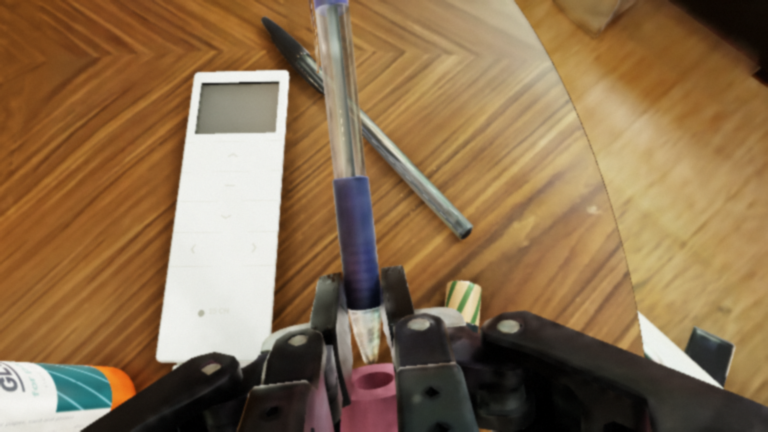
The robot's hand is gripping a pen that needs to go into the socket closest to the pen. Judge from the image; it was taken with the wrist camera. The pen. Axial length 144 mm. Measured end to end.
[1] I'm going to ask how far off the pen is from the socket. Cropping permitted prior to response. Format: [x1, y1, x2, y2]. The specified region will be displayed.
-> [270, 210, 490, 430]
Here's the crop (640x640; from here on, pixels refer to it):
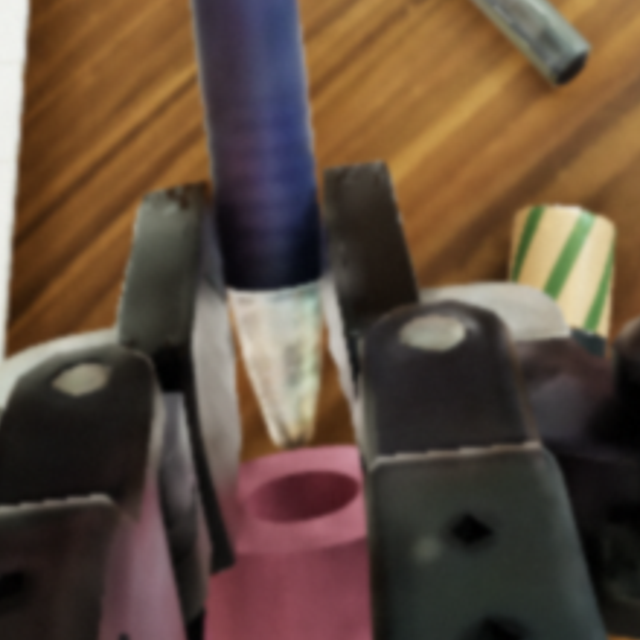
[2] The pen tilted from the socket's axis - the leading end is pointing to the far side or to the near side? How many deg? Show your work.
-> Leading end at (293, 443)
30 mm back along its center line: (263, 171)
If it were straight, that would be at (256, 167)
The difference has a component of 4.2 px to the near side
At about 1.68 px/mm, that's 4.2 / 1.68 = 2.5 mm
Its rear end leans asin(2.5 / 30) = 5° that way, so its leading end points to the far side
So: far side, 5 degrees
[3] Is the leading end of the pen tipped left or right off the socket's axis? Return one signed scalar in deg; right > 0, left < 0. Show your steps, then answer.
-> Leading end at (293, 443)
30 mm back along its center line: (263, 171)
If it were straight, that would be at (256, 167)
The difference has a component of 6.2 px right
At about 9.64 px/mm, that's 6.2 / 9.64 = 0.6 mm
Its rear end leans asin(0.6 / 30) = 1° that way, so its leading end points left
So: -1
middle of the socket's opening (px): (302, 495)
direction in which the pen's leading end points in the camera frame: [0.10, 0.98, 0.16]
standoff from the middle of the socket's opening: 5.1 mm
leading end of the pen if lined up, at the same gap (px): (295, 449)
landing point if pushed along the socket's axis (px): (299, 489)
